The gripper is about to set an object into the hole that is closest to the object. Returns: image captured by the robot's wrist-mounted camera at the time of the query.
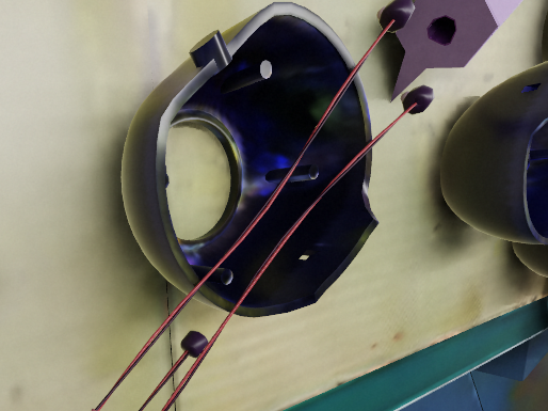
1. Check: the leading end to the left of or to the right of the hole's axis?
Right
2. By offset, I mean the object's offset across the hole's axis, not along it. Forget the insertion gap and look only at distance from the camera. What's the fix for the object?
Move it toward the camera.
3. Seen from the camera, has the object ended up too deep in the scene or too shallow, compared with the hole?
Too deep
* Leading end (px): [201, 337]
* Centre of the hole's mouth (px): [443, 30]
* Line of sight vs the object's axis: 71 deg
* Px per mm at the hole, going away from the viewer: 3.9
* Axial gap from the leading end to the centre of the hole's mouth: 122 mm
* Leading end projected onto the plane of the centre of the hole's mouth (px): [452, 55]
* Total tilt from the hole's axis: 1 deg
